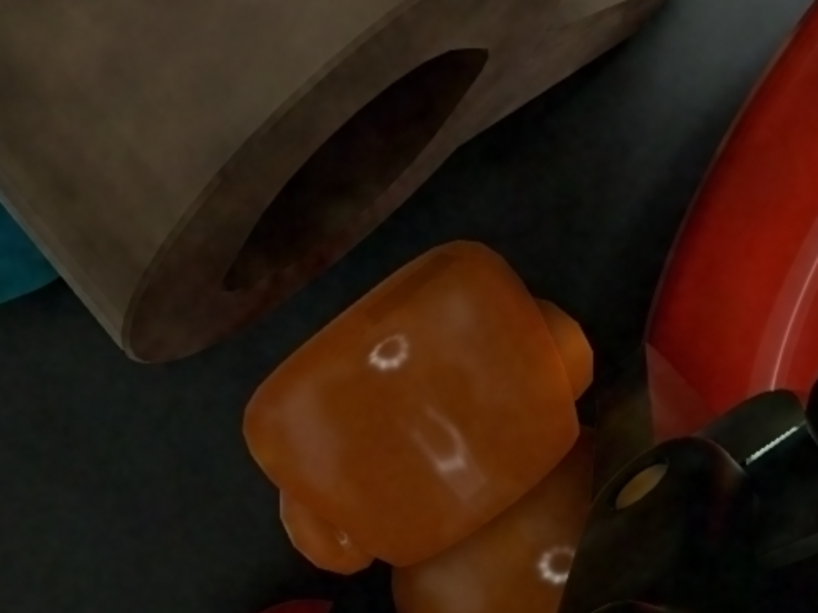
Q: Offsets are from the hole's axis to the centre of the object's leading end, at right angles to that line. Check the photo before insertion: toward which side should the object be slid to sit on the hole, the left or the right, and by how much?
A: The right, 12.6 mm

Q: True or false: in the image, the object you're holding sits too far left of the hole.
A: True

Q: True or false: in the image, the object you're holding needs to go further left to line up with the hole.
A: False

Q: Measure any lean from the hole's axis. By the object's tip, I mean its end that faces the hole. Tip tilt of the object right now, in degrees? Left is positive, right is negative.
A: -4°

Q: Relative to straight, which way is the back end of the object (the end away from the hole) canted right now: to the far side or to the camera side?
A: Far side

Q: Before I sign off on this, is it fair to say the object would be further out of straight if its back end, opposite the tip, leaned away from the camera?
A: Yes

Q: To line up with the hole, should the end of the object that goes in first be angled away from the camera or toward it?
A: away
